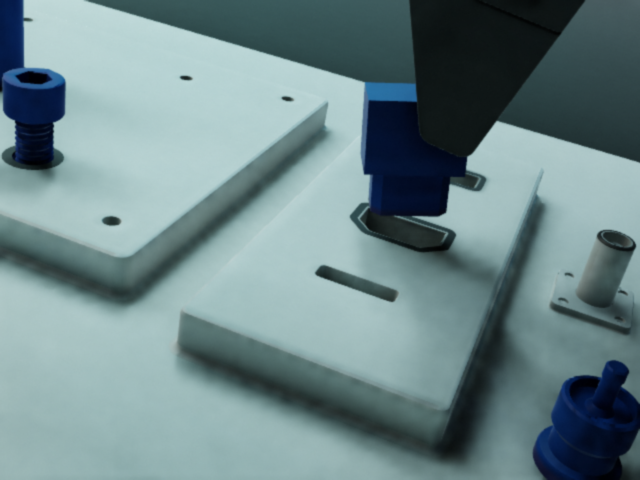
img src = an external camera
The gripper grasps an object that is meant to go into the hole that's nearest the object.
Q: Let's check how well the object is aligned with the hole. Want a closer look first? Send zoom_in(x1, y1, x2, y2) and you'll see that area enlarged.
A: zoom_in(260, 70, 490, 300)
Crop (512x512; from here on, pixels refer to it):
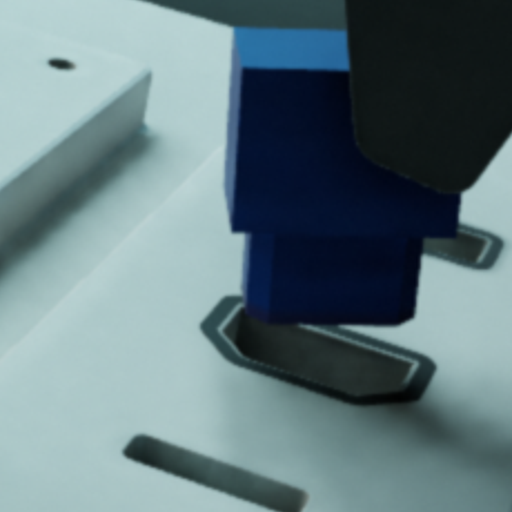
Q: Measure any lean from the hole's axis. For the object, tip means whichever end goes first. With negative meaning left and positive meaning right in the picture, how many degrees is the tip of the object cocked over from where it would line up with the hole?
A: 8.0°
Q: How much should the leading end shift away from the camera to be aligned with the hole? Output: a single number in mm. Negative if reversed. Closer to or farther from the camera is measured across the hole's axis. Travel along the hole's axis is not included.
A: +0.1
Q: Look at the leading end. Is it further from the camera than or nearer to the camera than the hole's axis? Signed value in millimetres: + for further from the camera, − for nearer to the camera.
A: -0.1
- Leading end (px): (327, 307)
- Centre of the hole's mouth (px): (314, 353)
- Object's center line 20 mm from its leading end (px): (345, 114)
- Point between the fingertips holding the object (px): (424, 132)
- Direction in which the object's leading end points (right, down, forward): [-0.03, 0.89, 0.46]
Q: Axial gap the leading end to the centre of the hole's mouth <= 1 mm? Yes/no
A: No
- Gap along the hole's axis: 5.4 mm
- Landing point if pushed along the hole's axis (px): (316, 354)
